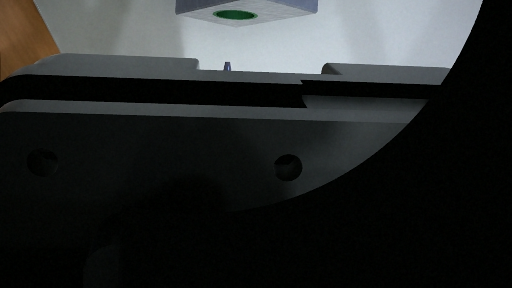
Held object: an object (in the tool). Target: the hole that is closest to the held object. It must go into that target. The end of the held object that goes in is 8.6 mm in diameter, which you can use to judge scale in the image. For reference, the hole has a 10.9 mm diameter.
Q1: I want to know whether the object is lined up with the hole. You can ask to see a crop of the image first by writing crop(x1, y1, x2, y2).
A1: crop(180, 0, 280, 100)
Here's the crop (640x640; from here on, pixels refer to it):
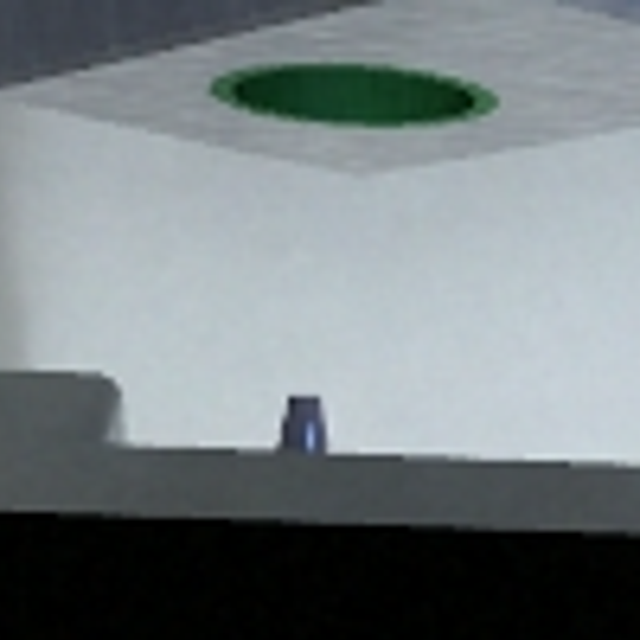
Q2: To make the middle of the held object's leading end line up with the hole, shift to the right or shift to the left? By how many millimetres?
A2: right, 1.6 mm
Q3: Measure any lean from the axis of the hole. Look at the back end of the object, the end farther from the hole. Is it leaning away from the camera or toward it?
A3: Away
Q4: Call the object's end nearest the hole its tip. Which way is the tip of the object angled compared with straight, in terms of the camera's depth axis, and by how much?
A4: Toward the camera, 4°
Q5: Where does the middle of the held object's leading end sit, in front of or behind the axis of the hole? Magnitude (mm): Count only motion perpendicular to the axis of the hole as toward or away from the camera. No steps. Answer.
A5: in front, 1.9 mm
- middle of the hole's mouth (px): (353, 96)
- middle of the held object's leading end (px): (304, 396)
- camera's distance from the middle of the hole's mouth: 16.7 cm
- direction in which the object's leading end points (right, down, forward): [0.03, -1.00, -0.07]
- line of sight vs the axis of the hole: 78°
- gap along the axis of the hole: 13.6 mm
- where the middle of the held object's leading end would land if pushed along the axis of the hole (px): (317, 85)
